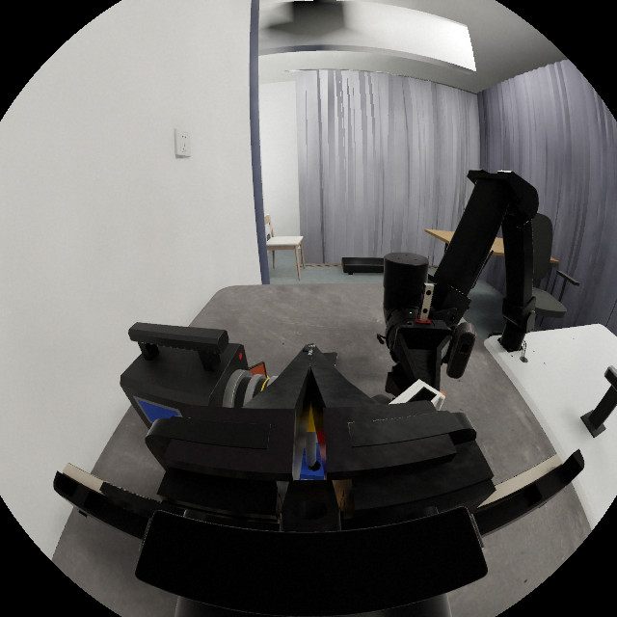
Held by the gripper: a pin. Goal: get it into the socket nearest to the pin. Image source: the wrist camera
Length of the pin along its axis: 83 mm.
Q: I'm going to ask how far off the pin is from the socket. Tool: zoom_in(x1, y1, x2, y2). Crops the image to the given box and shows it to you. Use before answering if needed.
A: zoom_in(260, 420, 360, 520)
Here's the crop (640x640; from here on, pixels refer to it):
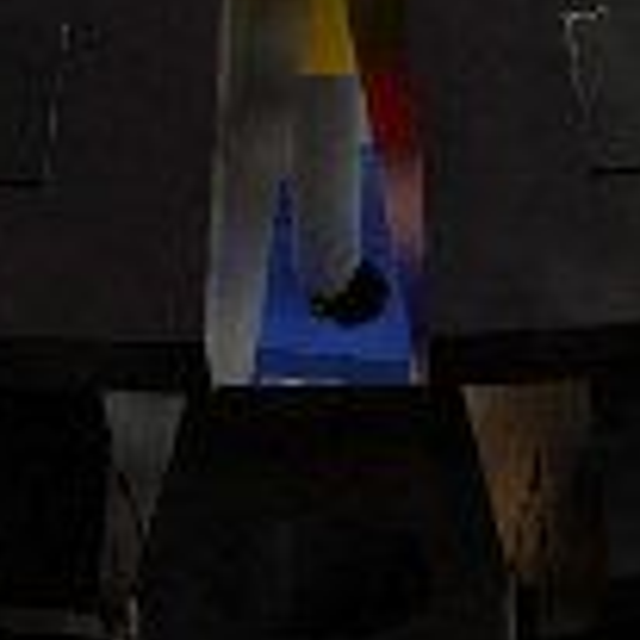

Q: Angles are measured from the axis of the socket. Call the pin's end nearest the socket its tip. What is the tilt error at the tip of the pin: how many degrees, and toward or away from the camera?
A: 2.4° toward the camera

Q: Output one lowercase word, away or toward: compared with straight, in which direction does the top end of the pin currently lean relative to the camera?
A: away
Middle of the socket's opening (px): (348, 292)
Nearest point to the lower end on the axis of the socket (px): (348, 289)
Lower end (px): (326, 283)
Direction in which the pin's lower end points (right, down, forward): [0.02, 0.90, 0.43]
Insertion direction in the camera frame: [0.03, 0.88, 0.47]
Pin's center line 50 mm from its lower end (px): (321, 20)

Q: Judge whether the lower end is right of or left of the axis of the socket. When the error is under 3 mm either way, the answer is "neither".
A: neither

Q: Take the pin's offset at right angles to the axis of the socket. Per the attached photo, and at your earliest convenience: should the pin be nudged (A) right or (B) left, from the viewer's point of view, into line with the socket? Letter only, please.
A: A
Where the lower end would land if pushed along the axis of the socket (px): (326, 287)
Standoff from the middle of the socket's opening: 1.0 mm
